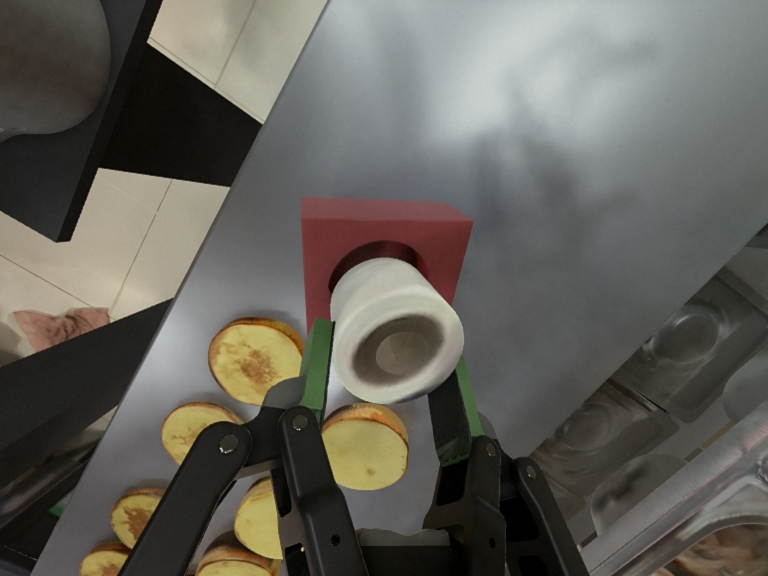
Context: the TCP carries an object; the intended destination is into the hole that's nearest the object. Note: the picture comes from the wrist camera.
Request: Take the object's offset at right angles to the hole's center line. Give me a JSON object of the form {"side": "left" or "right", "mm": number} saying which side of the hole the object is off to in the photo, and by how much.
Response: {"side": "left", "mm": 3.3}
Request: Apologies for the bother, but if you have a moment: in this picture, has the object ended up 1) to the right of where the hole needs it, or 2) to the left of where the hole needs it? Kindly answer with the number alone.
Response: 2
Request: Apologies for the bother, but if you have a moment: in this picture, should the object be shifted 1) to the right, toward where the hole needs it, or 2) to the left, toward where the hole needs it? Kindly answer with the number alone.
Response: 1
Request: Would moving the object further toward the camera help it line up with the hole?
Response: Yes
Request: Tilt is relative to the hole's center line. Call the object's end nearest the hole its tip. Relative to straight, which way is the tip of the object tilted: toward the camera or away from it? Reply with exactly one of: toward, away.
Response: away
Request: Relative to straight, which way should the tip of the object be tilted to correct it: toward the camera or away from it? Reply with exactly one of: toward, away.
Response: toward
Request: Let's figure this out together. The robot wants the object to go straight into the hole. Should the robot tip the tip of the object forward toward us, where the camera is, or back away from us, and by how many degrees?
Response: Forward toward us, 9 degrees.
